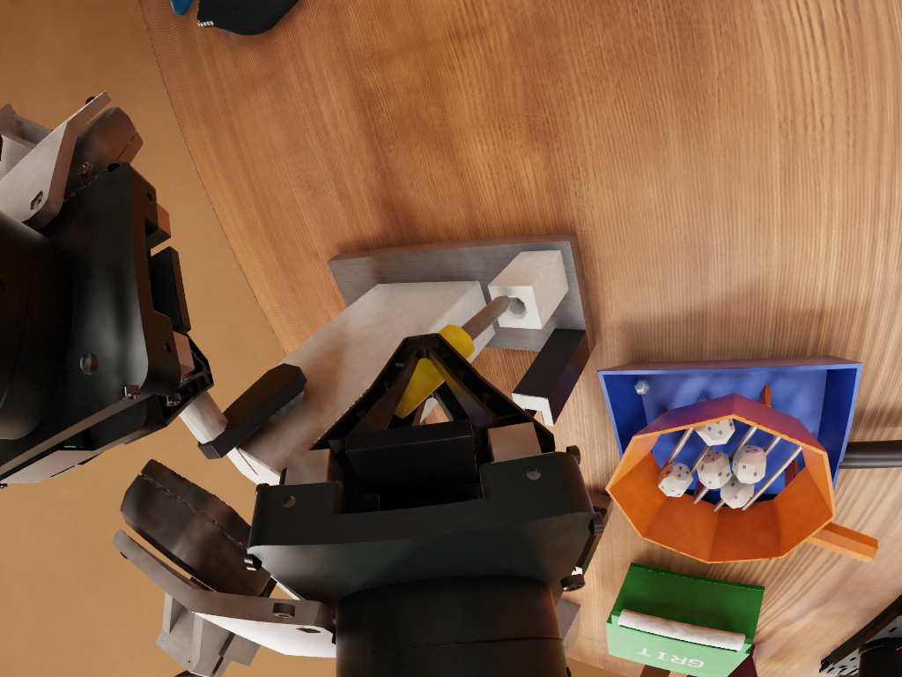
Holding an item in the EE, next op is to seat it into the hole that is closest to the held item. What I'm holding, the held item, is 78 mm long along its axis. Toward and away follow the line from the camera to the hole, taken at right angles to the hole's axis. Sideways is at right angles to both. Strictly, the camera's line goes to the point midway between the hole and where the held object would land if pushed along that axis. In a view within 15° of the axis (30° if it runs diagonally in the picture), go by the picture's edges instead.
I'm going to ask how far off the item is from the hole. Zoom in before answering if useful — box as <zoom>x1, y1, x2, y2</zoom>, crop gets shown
<zoom>460, 260, 560, 360</zoom>
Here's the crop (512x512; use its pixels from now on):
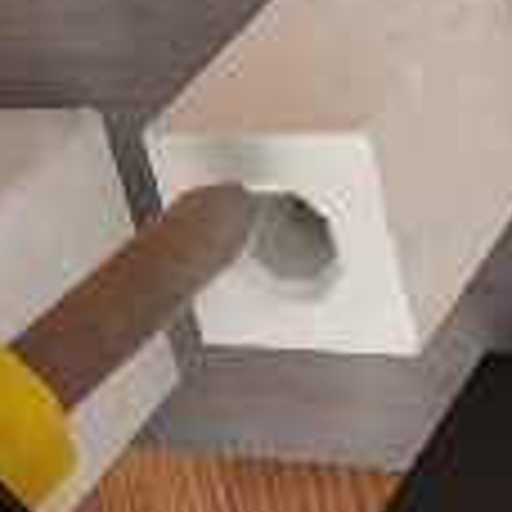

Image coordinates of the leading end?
[239, 200]

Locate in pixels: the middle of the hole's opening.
[279, 244]

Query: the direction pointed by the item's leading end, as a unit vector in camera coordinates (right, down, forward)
[0.63, -0.55, 0.55]

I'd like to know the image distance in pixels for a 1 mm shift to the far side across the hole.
7.9

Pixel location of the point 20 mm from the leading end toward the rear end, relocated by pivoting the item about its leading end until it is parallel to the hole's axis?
[139, 315]

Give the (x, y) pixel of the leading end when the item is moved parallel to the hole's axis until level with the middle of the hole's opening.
[247, 190]

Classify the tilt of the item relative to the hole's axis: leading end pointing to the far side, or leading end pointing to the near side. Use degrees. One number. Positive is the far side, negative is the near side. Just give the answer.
-6

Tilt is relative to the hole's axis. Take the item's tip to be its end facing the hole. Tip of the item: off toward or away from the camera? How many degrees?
Toward, 6°

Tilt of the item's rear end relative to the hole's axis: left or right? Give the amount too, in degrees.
6° left

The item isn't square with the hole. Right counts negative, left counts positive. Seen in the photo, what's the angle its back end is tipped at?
6°

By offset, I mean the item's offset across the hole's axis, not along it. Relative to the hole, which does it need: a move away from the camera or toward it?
away

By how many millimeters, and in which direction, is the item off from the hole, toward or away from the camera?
2 mm toward the camera
